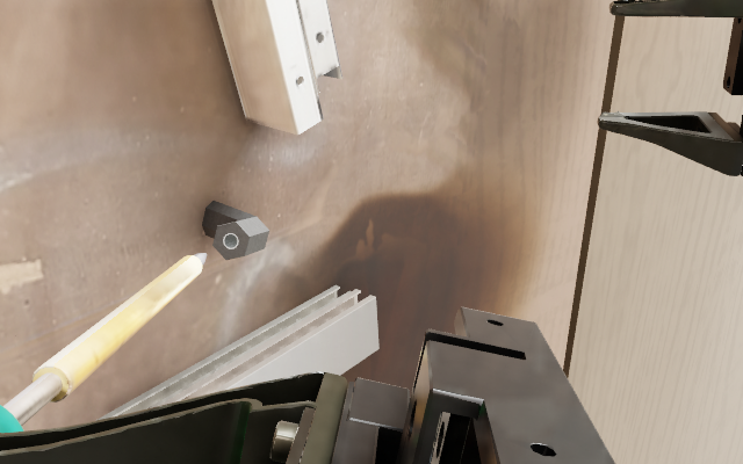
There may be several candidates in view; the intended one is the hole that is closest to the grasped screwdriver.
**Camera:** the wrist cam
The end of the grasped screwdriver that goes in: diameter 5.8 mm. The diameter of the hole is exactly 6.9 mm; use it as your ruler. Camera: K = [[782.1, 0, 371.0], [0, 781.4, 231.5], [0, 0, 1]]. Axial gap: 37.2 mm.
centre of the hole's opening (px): (230, 241)
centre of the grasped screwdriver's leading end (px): (204, 254)
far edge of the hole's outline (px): (224, 243)
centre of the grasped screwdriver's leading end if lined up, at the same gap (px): (200, 250)
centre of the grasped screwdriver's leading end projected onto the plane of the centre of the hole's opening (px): (234, 245)
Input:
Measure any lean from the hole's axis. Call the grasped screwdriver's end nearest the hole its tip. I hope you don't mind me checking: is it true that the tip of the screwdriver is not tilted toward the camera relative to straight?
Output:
Yes
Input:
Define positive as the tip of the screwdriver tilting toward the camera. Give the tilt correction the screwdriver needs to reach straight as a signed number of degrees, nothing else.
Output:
9
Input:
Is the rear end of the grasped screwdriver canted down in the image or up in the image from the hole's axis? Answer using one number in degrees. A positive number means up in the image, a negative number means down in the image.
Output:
-6
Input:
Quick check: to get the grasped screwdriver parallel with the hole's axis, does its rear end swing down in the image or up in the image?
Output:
up
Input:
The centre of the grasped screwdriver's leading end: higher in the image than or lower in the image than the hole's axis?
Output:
lower
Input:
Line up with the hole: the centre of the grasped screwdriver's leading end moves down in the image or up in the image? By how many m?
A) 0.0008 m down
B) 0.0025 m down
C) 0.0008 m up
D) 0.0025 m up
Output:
D
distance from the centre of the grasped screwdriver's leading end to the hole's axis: 0.0028 m
